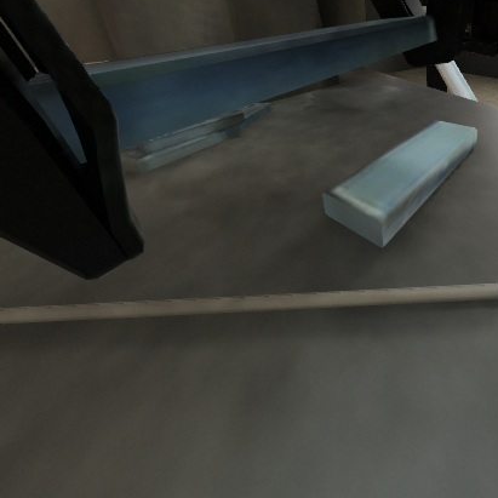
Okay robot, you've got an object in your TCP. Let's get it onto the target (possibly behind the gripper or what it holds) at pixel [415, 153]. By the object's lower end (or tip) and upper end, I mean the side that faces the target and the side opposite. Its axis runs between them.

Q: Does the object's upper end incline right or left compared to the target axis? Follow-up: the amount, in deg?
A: 3 degrees left
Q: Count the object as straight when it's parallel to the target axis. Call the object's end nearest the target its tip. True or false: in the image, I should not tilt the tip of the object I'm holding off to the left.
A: False
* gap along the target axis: 31.8 mm
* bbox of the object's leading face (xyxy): [67, 41, 439, 166]
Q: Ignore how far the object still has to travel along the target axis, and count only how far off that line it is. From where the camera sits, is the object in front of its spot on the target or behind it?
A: in front
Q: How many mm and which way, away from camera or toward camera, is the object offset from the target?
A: 22.7 mm toward the camera.
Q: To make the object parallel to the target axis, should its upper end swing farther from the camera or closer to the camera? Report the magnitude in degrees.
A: 3 degrees farther
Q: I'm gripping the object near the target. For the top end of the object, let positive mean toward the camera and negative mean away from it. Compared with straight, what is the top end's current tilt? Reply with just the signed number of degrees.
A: 3
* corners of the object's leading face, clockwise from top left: x=67, y=124, x=382, y=42, x=439, y=41, x=75, y=166
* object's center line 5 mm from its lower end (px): x=312, y=41
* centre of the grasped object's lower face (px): x=317, y=68
